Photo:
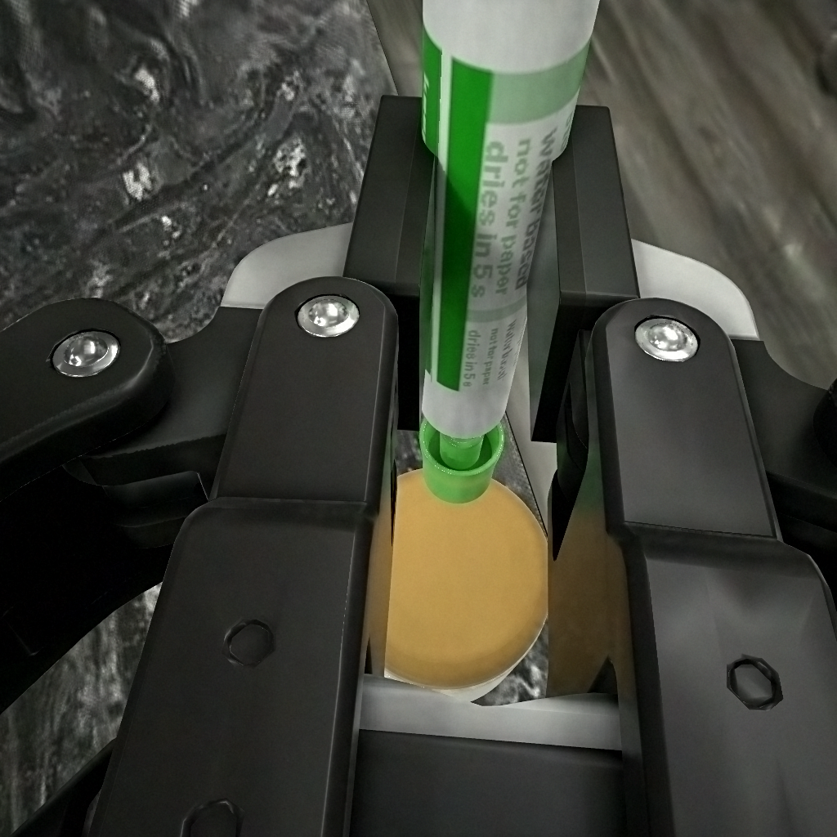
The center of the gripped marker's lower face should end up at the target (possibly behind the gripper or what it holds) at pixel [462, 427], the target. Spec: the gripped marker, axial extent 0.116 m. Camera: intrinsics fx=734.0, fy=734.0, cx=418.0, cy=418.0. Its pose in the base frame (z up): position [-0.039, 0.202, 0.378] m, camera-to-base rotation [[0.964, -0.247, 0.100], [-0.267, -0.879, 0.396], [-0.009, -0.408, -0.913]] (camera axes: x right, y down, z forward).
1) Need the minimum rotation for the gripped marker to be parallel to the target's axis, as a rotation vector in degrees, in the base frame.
[2, -1, 0]
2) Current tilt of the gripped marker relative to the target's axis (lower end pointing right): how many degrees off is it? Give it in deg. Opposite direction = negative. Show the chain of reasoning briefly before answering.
Lower end at (463, 401)
50 mm back along its center line: (483, 228)
If it were straight, that would be at (480, 242)
The difference has a component of 1.4 px right
At about 7.37 px/mm, that's 1.4 / 7.37 = 0.2 mm
Its back end leans asin(0.2 / 50) = 0° that way
Final answer: 0
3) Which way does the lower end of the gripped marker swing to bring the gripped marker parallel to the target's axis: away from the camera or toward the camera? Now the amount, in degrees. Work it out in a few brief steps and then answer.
If it were straight, the gripped marker would be seen about 26° from end-on
It's seen about 28° from end-on
Its back end leans 28 - 26 = 2° away from the camera, so its lower end points toward the camera
Final answer: away, 2°
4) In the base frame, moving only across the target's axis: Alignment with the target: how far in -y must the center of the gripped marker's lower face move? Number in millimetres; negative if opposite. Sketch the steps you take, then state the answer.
Move right ≈ 0.5 mm, along [0.92, -0.38, 0.00]
Move away from the camera ≈ 0.1 mm, along [0.38, 0.92, 0.00]
y: 0.5 × -0.38 + 0.1 × 0.92 = -0.1 mm
Final answer: 0.1
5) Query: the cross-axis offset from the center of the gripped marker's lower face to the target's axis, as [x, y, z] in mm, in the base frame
[0.5, -0.1, 0.0]
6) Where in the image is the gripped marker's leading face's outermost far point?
(467, 364)
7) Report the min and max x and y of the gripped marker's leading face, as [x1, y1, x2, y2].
[420, 364, 505, 440]
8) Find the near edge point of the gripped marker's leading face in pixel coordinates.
(458, 439)
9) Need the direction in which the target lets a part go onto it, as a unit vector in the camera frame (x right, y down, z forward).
[0.01, 0.41, 0.91]
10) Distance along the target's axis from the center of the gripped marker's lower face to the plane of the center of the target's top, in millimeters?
13.1 mm
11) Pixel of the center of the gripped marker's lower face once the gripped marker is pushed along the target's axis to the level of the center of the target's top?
(460, 427)
